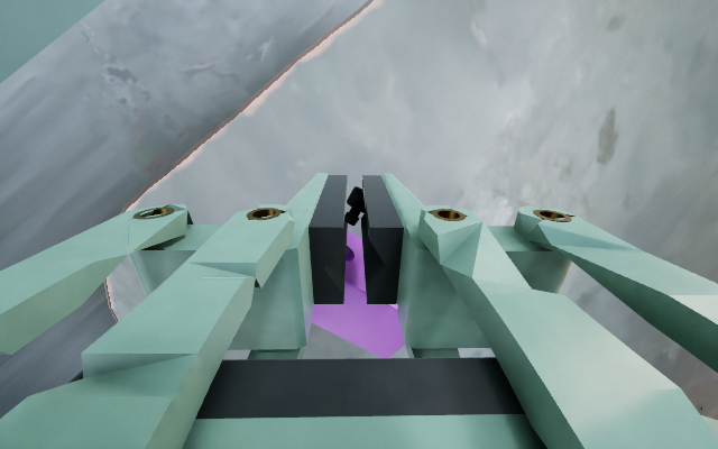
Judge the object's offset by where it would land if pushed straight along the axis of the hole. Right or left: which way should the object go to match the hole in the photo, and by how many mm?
Right, 4.8 mm

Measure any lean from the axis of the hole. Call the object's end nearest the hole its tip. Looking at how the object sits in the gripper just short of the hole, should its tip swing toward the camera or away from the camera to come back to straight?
Its tip should swing 23° away from the camera.
